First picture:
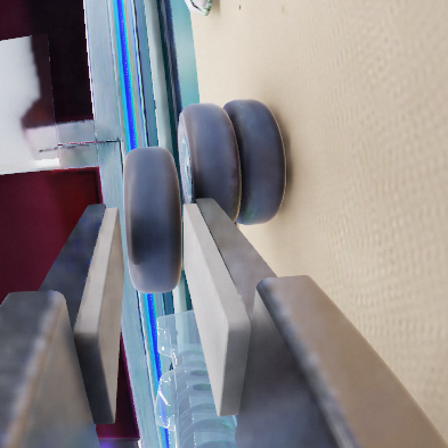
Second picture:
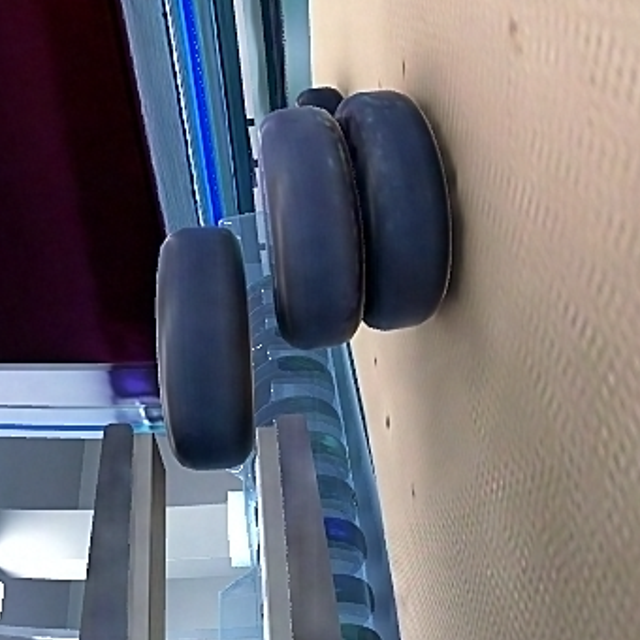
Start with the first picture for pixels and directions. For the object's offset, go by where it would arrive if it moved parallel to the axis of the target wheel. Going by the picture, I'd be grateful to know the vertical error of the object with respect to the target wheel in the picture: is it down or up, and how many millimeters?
Down, 15.5 mm
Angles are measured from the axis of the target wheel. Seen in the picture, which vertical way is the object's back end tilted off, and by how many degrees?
Up, 3°
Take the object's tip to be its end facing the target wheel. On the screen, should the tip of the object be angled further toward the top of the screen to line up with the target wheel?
Yes
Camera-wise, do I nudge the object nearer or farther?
farther
